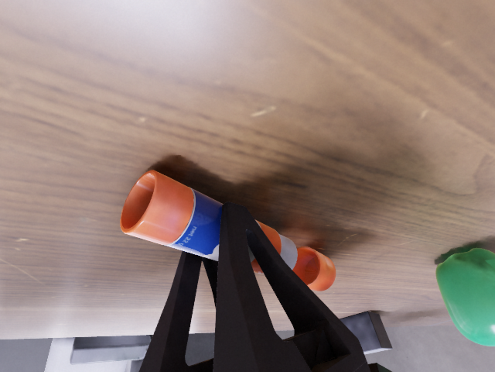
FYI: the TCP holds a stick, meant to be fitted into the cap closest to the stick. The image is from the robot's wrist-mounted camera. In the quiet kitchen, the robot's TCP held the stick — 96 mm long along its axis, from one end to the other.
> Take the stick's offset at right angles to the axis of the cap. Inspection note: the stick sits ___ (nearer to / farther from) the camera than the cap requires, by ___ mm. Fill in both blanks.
Nearer to, 2 mm
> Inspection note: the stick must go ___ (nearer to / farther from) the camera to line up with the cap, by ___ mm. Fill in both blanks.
Farther from, 2 mm
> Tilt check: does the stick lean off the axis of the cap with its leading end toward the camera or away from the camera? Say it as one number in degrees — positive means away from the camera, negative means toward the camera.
-1
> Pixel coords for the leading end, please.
(280, 256)
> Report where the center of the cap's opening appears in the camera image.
(302, 265)
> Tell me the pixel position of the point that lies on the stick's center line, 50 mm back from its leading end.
(222, 233)
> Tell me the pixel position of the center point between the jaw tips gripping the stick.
(216, 217)
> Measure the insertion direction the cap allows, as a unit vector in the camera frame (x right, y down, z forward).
[0.65, 0.41, 0.64]
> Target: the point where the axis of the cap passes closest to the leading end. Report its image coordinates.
(278, 255)
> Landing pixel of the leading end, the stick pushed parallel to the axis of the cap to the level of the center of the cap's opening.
(304, 266)
